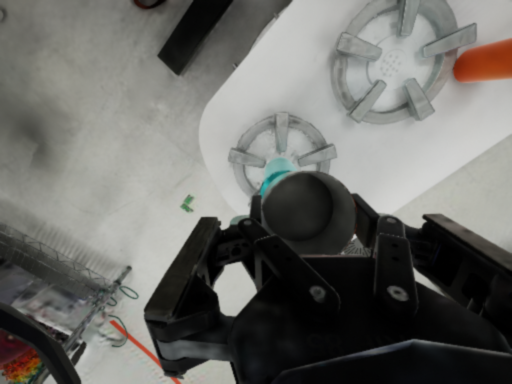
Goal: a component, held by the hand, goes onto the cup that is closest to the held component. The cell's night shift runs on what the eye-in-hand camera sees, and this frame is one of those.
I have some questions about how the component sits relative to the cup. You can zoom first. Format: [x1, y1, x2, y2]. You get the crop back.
[200, 140, 340, 280]
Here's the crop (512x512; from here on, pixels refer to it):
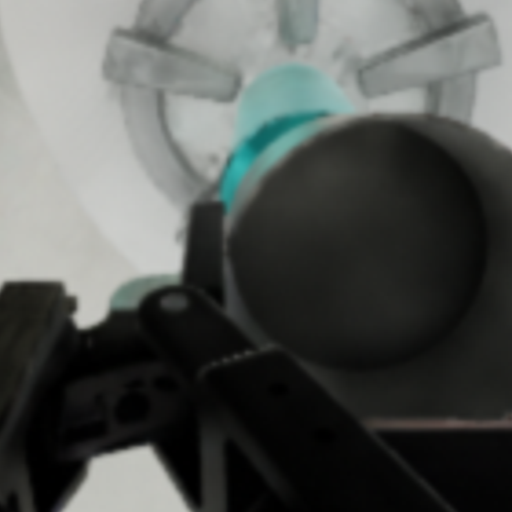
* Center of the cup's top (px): (309, 198)
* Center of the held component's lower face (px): (353, 241)
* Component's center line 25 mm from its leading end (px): (369, 259)
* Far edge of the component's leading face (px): (386, 361)
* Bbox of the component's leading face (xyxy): [225, 113, 482, 365]
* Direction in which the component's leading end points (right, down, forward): [0.04, -0.10, 0.99]
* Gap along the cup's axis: 13 mm
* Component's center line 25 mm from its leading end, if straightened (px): (368, 293)
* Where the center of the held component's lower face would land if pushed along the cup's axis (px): (346, 219)

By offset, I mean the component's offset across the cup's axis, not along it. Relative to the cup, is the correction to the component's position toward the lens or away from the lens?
Toward the lens

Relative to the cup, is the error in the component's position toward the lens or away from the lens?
Away from the lens

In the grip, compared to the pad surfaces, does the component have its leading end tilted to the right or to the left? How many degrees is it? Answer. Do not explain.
0°

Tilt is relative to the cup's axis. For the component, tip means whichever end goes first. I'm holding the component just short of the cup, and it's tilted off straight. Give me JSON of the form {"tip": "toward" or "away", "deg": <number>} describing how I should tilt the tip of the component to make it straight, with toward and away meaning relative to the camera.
{"tip": "toward", "deg": 18}

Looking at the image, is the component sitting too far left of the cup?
No

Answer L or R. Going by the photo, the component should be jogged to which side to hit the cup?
L
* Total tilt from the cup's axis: 18°
